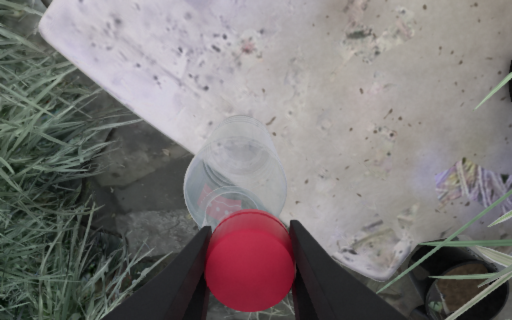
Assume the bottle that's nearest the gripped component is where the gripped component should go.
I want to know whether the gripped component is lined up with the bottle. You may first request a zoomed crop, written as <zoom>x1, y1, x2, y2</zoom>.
<zoom>170, 130, 360, 320</zoom>
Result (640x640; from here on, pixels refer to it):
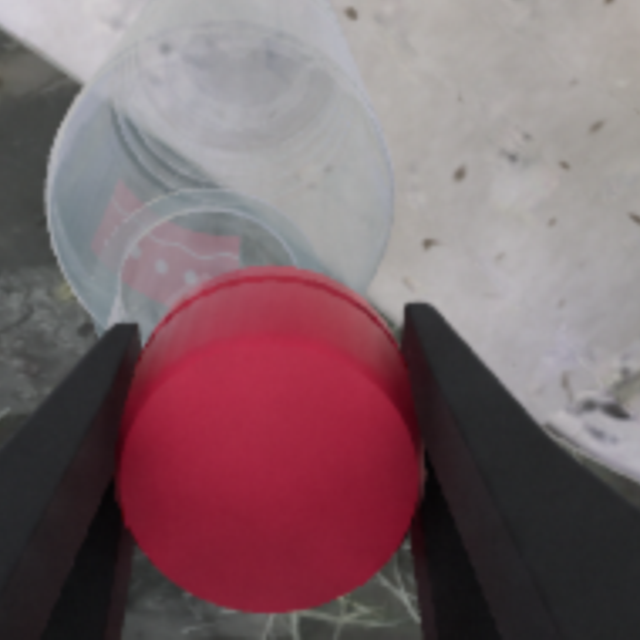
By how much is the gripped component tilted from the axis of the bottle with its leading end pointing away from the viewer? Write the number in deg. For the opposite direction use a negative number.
4
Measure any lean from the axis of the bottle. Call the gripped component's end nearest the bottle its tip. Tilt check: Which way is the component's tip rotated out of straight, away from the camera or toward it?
The tip is rotated 4° away from the camera.
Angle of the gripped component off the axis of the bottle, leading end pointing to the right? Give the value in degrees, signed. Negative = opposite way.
2
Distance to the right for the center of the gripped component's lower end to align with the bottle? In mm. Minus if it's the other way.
-9
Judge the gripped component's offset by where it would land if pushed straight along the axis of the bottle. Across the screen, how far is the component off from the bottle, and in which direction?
9 mm to the right
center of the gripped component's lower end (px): [271, 393]
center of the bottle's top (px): [201, 361]
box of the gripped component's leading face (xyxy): [135, 264, 408, 515]
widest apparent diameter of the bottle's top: 203 px
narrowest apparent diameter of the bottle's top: 180 px
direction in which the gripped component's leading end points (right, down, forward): [0.00, -0.20, 0.98]
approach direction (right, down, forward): [-0.02, -0.26, 0.97]
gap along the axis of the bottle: 7 mm
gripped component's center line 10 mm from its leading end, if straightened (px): [272, 445]
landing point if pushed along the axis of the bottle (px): [271, 362]
